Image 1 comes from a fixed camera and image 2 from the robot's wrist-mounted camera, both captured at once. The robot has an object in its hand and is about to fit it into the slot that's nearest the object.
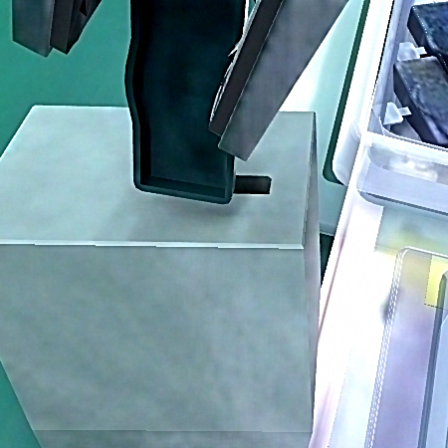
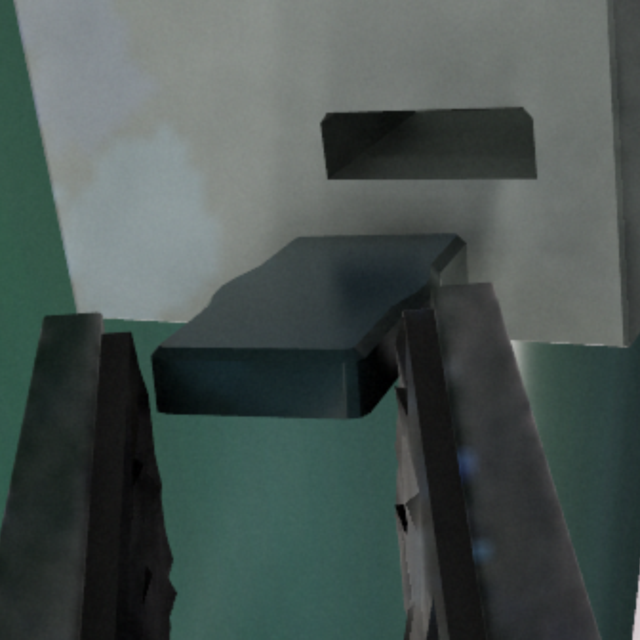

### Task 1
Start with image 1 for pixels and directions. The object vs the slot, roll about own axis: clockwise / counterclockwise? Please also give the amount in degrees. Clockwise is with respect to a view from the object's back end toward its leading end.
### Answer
1 deg clockwise
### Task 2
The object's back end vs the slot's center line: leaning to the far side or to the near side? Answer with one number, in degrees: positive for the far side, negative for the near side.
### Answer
4
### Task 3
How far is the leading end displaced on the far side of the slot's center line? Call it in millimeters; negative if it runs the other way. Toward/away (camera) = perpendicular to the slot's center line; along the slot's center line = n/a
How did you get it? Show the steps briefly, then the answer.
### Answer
Image 1: leading end at (185, 191), slot at (216, 184)
Image 2: leading end at (380, 259), slot at (424, 145)
Let g be the gap along the axis, d the offset away from image 1's camera, and s the offset to the right in image 1
s ≈ -5.2 mm
In image 1 it looks -0.8 mm out along the axis: 0.86 g + 0.51 d + 0.01 s = -0.8
In image 2 it looks 5.1 mm across the axis (down is positive): -0.92 d + 0.38 s = 5.1
Solving: g = 3.7 mm, d = -7.7 mm
Answer: -7.7
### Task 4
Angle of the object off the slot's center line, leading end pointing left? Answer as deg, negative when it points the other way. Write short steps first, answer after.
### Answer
Leading end at (185, 191)
20 mm back along its center line: (189, 62)
If it were straight, that would be at (163, 66)
The difference has a component of 26.1 px right
At about 7.2 px/mm, that's 26.1 / 7.2 = 3.6 mm
Its back end leans asin(3.6 / 20) = 10° that way, so its leading end points left
Answer: 10
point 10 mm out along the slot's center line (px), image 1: (208, 128)
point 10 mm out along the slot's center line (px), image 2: (375, 184)
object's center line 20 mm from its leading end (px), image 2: (309, 327)
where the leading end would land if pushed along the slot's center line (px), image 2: (397, 243)
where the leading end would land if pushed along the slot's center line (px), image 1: (188, 211)
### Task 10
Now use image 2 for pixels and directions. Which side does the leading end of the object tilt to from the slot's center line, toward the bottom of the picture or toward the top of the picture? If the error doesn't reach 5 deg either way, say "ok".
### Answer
down
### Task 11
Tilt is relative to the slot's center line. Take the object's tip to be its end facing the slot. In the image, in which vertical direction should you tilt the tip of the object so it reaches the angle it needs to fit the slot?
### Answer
Up
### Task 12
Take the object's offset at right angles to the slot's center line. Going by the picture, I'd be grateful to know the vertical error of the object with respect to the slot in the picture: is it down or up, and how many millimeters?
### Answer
Down, 9.2 mm
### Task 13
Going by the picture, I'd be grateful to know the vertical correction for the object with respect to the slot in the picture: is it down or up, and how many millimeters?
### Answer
Up, 9.2 mm
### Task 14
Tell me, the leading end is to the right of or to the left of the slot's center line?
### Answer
left
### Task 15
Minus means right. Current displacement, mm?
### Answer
1.5 mm
